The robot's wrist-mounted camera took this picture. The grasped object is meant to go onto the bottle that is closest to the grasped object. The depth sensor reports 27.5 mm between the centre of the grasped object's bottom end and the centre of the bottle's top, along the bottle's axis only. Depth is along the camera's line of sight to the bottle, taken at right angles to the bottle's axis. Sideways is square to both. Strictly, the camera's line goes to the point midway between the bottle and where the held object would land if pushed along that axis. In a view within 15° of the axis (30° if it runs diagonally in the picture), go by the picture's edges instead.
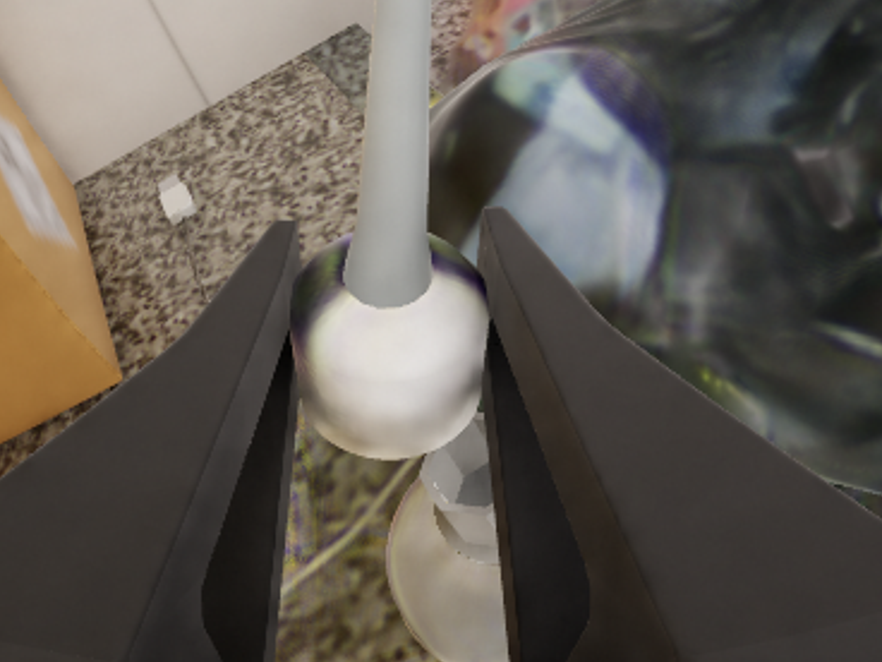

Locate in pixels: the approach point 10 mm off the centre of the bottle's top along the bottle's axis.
(461, 433)
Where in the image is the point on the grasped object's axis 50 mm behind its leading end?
(384, 94)
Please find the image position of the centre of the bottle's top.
(478, 462)
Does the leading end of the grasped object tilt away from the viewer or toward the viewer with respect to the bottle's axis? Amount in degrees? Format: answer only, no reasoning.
away, 8°
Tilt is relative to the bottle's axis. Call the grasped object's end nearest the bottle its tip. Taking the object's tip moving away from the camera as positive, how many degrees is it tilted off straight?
8°
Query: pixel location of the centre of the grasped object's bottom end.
(390, 383)
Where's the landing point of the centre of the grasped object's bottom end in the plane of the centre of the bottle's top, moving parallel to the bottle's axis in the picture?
(447, 470)
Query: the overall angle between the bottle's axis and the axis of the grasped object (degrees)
19°
